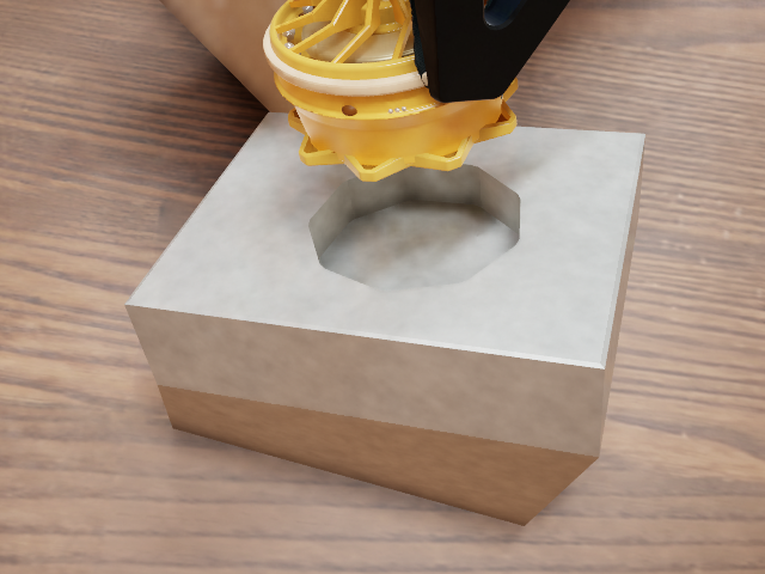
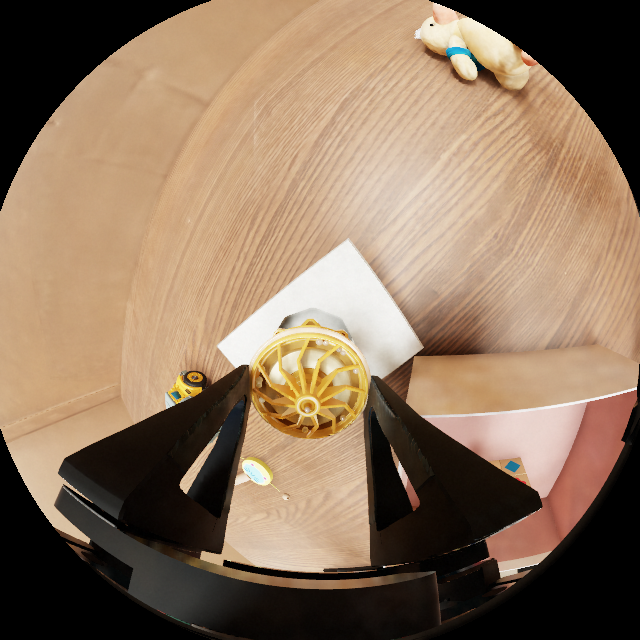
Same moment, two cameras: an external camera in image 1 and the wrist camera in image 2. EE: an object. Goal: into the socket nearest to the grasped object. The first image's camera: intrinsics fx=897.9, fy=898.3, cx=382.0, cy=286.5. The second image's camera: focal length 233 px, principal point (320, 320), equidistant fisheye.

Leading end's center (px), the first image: (404, 115)
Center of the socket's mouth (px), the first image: (414, 220)
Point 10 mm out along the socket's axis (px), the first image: (410, 185)
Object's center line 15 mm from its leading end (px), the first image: (393, 52)
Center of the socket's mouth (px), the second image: (312, 349)
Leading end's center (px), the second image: (310, 369)
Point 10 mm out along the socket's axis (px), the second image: (311, 355)
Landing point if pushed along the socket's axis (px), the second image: (311, 349)
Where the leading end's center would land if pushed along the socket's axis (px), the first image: (416, 220)
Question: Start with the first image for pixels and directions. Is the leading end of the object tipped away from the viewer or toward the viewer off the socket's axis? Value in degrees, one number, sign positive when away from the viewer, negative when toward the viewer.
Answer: +2
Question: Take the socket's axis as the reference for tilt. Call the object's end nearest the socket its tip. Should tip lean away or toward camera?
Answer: toward
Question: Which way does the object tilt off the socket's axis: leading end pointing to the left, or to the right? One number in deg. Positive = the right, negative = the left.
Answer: +2
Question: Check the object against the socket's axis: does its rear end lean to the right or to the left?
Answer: Left
